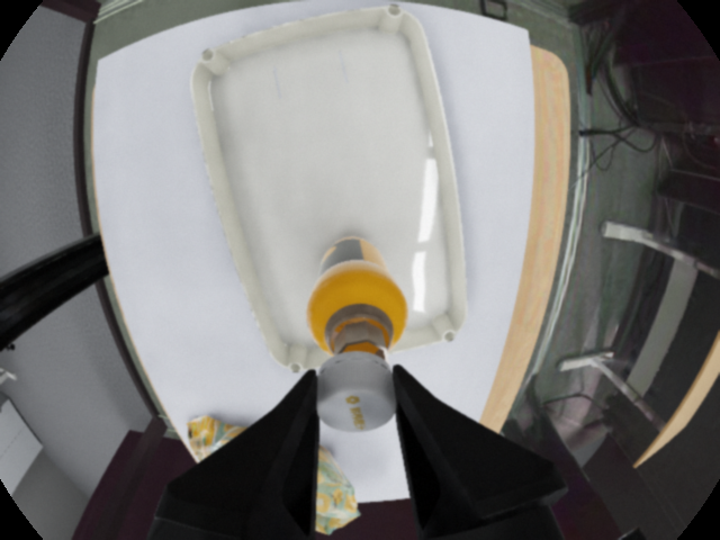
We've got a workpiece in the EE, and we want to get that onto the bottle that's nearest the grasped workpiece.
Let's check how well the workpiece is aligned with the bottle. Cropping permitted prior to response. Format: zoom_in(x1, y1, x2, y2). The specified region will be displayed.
zoom_in(290, 300, 420, 430)
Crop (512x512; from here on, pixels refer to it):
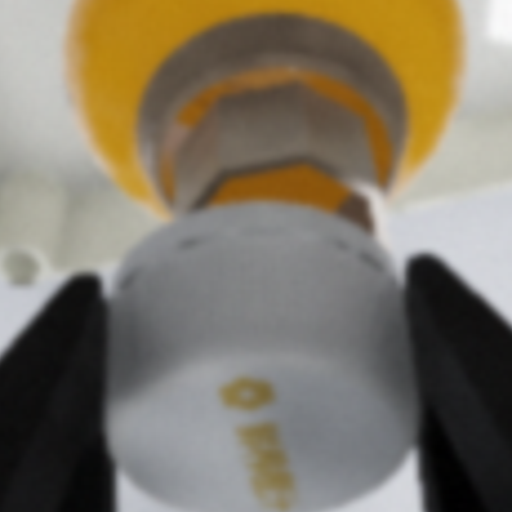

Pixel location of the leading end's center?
(256, 303)

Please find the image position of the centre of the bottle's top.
(284, 244)

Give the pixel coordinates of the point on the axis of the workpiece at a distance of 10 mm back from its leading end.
(260, 376)

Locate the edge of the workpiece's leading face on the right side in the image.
(402, 290)

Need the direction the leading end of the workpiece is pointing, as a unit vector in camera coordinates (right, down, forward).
[-0.05, -0.46, 0.88]

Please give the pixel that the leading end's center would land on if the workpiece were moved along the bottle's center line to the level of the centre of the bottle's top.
(251, 234)

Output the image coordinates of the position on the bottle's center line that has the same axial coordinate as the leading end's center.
(291, 313)

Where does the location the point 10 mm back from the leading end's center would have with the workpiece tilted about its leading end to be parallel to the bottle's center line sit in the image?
(260, 368)

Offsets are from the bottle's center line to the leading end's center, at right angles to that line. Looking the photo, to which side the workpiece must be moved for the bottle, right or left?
Right

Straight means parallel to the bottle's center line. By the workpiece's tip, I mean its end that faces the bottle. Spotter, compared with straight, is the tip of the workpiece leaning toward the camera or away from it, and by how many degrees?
Toward the camera, 7.2°

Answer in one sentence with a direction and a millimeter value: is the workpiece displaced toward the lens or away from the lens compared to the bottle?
It is displaced 1.9 mm toward the lens.

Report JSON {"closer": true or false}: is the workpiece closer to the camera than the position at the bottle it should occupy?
{"closer": true}
